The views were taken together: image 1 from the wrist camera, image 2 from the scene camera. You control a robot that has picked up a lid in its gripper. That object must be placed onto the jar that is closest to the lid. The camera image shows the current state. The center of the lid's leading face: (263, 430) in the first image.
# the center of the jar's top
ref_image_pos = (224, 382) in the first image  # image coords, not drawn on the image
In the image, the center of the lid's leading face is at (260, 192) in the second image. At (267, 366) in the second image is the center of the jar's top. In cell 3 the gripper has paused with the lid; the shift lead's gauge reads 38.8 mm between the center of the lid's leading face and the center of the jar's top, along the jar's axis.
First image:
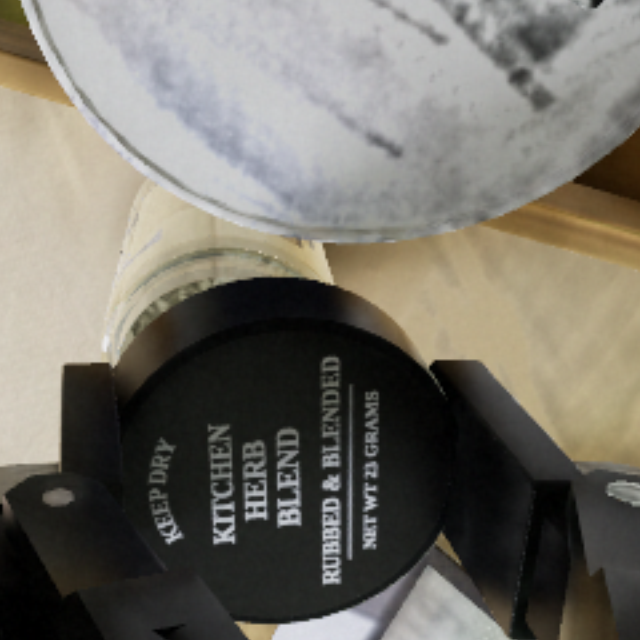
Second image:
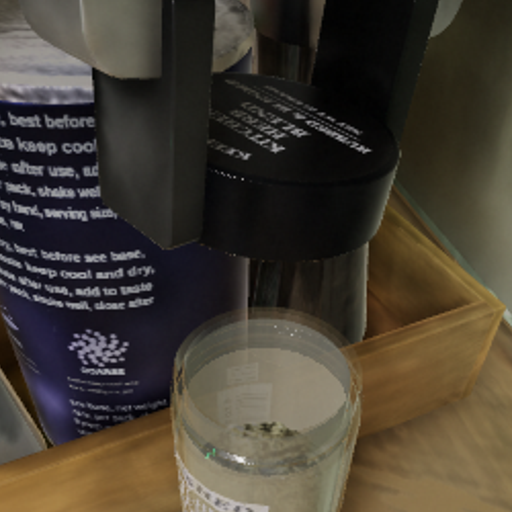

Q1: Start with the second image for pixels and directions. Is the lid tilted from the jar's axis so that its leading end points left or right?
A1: Left
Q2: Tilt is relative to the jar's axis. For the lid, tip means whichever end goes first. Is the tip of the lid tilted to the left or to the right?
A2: The tip is tilted to the left.
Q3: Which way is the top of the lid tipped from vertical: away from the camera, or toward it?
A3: away
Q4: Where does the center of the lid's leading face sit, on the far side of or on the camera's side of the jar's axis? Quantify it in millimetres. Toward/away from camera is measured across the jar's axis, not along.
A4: Far side, 10.3 mm
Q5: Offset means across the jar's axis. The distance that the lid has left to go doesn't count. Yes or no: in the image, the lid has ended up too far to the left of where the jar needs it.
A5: Yes
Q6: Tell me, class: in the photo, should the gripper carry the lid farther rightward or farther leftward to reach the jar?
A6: It should carry it farther rightward.
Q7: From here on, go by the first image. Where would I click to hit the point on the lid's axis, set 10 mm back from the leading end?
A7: (276, 466)
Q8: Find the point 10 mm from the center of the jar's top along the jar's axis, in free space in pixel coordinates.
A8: (224, 405)
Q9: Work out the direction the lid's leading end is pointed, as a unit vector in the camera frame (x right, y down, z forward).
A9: [0.02, -0.39, 0.92]
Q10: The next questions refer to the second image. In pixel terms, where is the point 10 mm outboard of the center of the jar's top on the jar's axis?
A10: (269, 335)
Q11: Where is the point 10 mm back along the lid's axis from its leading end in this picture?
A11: (268, 143)
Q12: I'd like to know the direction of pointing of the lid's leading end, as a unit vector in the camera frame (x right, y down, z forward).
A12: [-0.15, 0.70, 0.70]
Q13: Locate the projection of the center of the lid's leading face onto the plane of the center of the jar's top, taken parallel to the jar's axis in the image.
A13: (255, 336)
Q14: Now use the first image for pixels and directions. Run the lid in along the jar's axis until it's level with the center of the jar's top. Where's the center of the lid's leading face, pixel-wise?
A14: (254, 333)
